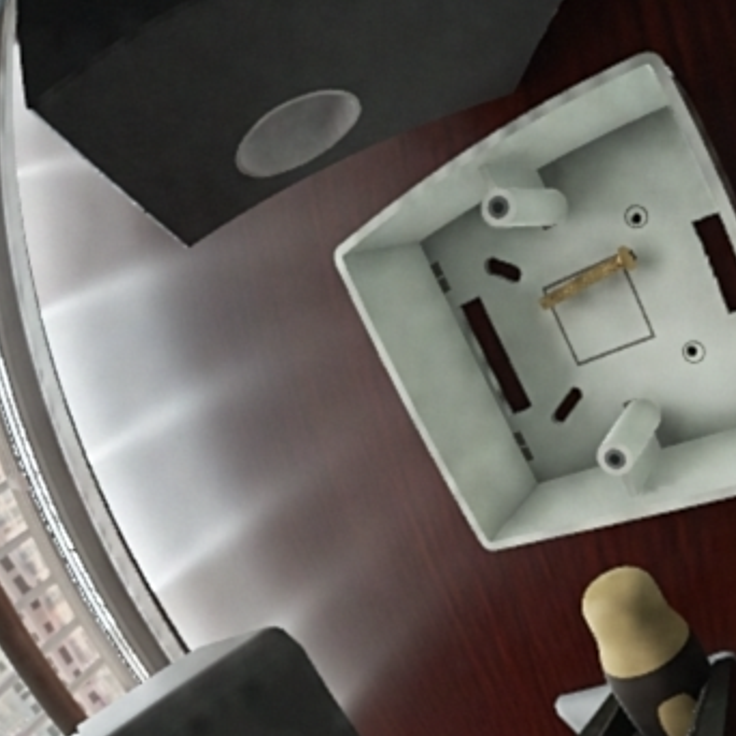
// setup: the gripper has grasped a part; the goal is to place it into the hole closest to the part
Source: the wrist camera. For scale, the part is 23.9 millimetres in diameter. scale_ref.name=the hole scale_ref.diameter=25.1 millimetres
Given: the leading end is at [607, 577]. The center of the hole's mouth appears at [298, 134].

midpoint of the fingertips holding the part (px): [684, 676]
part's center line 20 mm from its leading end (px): [646, 647]
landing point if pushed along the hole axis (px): [351, 104]

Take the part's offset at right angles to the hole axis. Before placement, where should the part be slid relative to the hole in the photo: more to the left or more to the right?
It should be slid more to the left.

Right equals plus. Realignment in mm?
-12 mm
